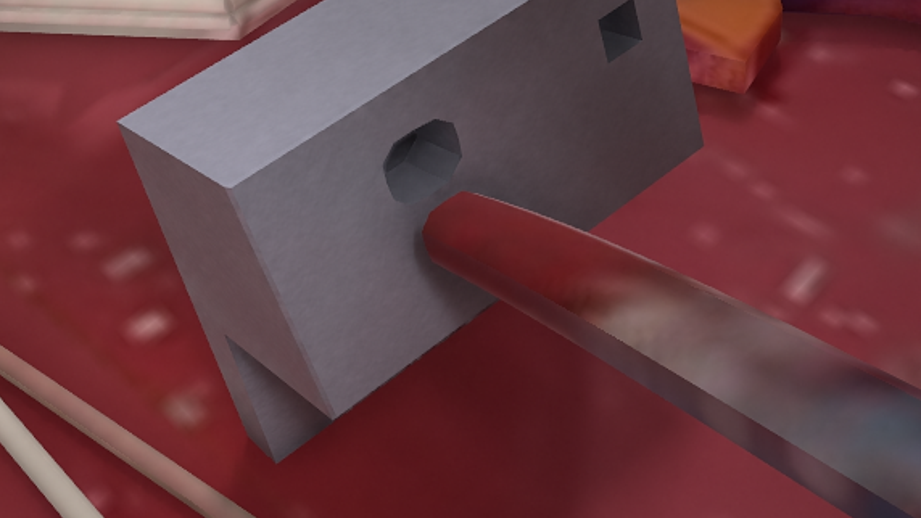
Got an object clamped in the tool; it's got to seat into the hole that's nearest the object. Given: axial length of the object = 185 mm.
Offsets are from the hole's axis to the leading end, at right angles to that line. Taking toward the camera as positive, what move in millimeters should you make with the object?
4.1 mm

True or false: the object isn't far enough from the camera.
False

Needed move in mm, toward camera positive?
4.1 mm

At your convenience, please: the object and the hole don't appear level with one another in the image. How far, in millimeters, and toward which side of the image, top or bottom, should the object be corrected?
Toward the top, 5.5 mm

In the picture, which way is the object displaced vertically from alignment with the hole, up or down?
Down
